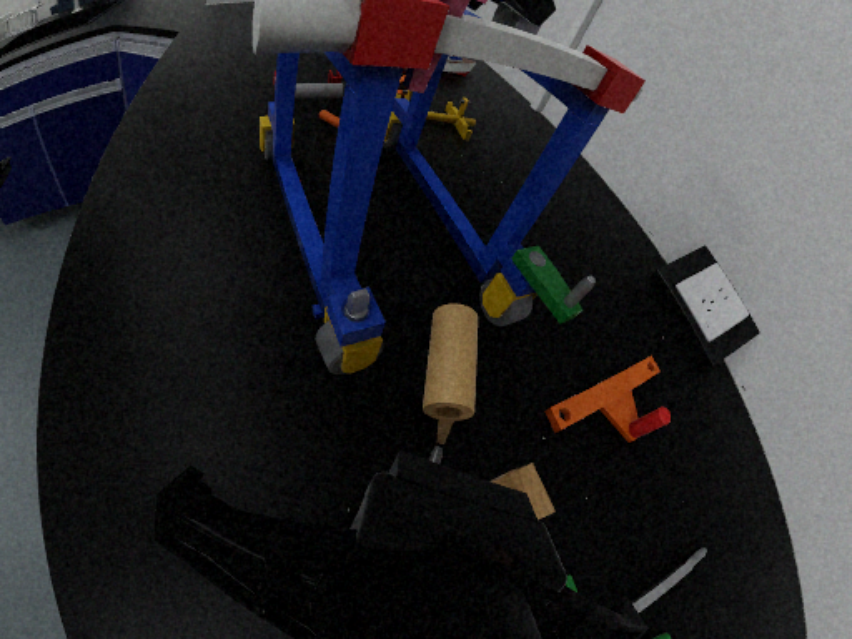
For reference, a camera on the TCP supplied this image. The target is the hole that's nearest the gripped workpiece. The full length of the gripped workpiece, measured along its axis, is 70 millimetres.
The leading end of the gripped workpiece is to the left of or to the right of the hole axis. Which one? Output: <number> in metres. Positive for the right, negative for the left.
-0.0033

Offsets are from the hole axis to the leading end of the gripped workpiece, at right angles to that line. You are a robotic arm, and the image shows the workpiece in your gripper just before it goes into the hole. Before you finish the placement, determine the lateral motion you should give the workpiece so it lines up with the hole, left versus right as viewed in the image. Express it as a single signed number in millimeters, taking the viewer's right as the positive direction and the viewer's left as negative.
+3.3 mm

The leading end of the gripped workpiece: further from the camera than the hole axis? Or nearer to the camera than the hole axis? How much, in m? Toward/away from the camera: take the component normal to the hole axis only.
Can't tell exactly from this view: somewhere between 0.0030 m further and 0.0140 m further. I'd look again from closer, or from another side.

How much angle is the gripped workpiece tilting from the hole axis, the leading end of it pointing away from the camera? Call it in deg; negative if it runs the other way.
2

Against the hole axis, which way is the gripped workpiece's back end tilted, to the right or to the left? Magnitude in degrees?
left, 12 degrees

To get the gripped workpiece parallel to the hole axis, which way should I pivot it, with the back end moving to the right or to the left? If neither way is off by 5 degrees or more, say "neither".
right

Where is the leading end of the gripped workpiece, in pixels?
(438, 447)

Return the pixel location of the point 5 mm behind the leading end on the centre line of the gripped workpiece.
(436, 456)

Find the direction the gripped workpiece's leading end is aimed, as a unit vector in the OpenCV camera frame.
[0.30, -0.76, 0.57]

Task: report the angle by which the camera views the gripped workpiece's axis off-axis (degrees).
73 degrees

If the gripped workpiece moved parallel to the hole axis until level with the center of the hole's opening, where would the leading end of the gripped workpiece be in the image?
(441, 415)
